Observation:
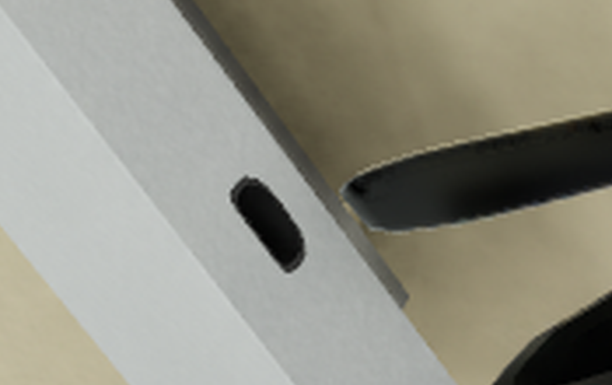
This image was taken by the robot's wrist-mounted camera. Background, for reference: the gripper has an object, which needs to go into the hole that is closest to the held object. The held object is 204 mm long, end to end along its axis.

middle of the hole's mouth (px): (270, 222)
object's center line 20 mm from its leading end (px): (462, 179)
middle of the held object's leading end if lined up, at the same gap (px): (293, 223)
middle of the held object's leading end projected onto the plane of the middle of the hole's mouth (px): (328, 207)

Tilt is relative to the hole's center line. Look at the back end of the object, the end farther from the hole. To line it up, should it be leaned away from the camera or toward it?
Away

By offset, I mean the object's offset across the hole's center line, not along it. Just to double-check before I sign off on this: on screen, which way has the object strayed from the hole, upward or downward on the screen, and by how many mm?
Upward, 1.9 mm

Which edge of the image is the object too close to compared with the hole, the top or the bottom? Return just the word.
top

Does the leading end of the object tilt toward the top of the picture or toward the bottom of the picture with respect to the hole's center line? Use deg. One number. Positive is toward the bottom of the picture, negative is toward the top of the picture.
9

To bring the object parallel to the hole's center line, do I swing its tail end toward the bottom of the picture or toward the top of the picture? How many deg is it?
9° down

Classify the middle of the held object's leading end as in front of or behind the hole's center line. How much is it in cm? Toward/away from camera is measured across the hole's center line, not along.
0.72 cm behind

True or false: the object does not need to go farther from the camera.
True
